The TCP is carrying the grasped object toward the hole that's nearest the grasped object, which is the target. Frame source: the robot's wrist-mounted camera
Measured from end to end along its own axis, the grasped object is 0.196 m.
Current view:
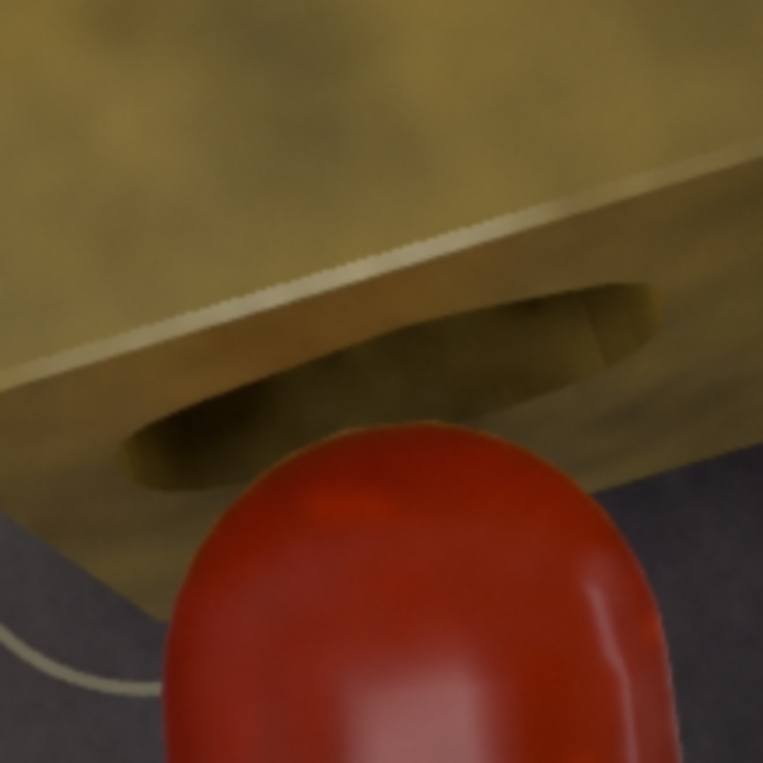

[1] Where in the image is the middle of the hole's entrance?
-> [392, 392]

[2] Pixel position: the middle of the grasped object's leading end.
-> [394, 430]

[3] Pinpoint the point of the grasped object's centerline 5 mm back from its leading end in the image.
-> [404, 552]

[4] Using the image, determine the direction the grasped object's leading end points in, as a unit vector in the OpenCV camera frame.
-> [-0.06, -0.94, 0.35]

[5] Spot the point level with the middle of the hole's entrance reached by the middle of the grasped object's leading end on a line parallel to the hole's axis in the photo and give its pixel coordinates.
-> [384, 397]

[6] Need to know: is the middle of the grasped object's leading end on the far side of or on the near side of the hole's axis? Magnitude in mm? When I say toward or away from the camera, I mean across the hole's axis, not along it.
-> 0 mm

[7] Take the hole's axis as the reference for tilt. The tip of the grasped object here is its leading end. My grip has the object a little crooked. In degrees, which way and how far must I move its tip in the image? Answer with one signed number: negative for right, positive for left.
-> 11.5°

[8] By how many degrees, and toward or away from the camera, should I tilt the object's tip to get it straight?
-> 1.6 degrees, away from the camera.

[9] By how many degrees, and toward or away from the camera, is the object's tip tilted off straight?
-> 1.6 degrees, toward the camera.
